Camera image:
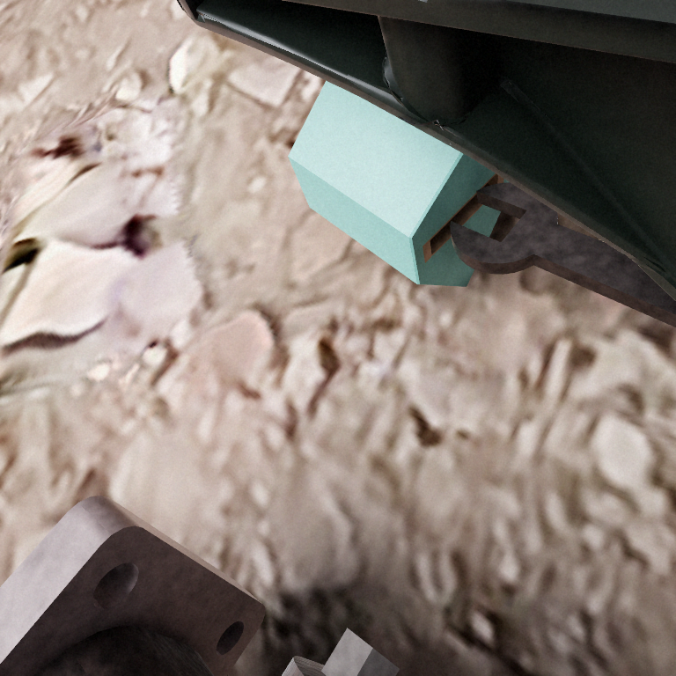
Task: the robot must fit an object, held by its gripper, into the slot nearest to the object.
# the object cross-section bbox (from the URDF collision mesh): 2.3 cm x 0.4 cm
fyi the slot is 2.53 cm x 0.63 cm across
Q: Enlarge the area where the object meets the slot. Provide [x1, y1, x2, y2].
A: [256, 40, 676, 460]
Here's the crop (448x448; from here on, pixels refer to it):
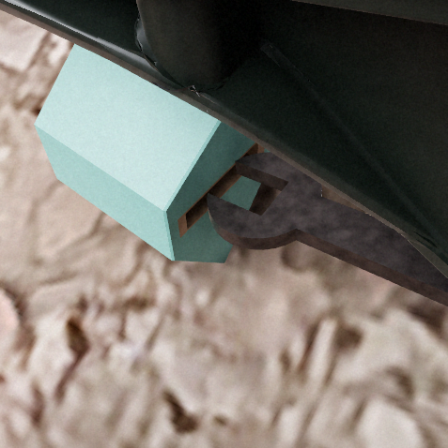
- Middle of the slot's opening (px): (222, 185)
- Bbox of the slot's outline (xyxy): [185, 141, 258, 229]
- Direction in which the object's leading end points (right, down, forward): [-0.71, -0.47, 0.53]
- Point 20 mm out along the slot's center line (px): (294, 229)
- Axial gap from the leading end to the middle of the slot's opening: 2.8 mm
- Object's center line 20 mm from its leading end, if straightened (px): (299, 229)
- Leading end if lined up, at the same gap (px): (232, 191)
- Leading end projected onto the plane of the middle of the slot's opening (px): (212, 177)

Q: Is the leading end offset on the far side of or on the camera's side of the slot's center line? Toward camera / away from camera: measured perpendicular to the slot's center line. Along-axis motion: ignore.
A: Camera's side

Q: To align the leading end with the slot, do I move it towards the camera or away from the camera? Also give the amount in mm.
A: 7.2 mm away

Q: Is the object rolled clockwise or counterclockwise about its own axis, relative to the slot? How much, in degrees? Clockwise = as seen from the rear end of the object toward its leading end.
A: 0°

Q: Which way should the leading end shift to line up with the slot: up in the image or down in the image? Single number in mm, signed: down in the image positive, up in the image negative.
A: 0.4

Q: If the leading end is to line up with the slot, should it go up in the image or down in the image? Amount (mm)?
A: 0.4 mm down

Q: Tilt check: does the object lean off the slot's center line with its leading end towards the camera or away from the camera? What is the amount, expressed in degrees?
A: 3° away

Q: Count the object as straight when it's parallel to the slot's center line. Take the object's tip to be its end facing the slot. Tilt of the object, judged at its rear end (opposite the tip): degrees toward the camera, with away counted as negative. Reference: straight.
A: 3°

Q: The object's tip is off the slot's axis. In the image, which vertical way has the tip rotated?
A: Down

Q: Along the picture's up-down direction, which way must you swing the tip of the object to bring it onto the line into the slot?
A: Upward
